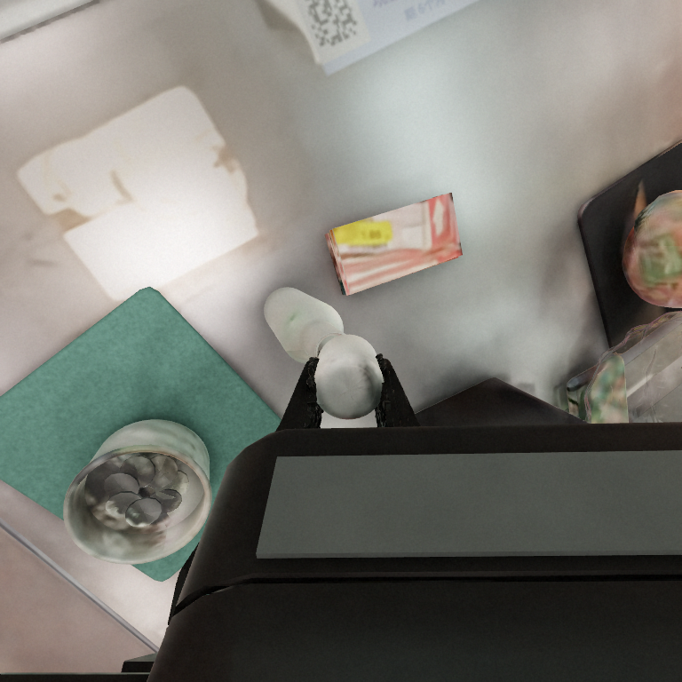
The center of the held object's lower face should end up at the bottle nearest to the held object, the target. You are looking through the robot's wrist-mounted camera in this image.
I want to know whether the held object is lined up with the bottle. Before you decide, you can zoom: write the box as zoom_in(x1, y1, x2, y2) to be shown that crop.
zoom_in(280, 270, 410, 400)
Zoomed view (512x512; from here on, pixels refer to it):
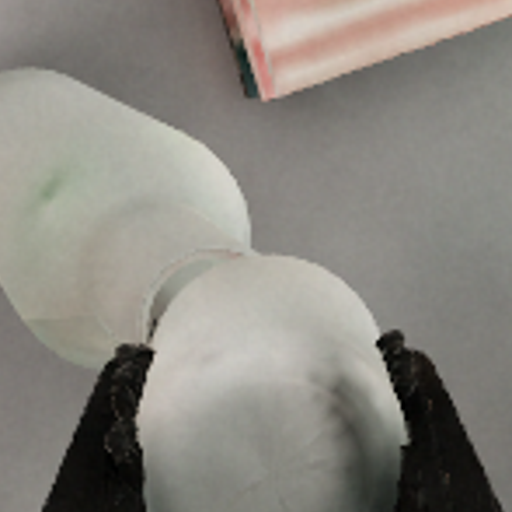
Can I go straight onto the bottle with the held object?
Not yet. Swing the held object's tail end 18.1° right, pivoting on its leading end. Then guide it straight on.
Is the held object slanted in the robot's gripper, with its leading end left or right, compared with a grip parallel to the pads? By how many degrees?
Left, 0.1°
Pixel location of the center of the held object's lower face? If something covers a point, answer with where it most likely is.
(266, 369)
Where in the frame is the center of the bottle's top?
(211, 322)
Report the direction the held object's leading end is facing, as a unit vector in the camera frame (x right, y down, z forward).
[0.01, -0.26, 0.97]
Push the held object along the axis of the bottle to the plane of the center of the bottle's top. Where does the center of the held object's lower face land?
(210, 319)
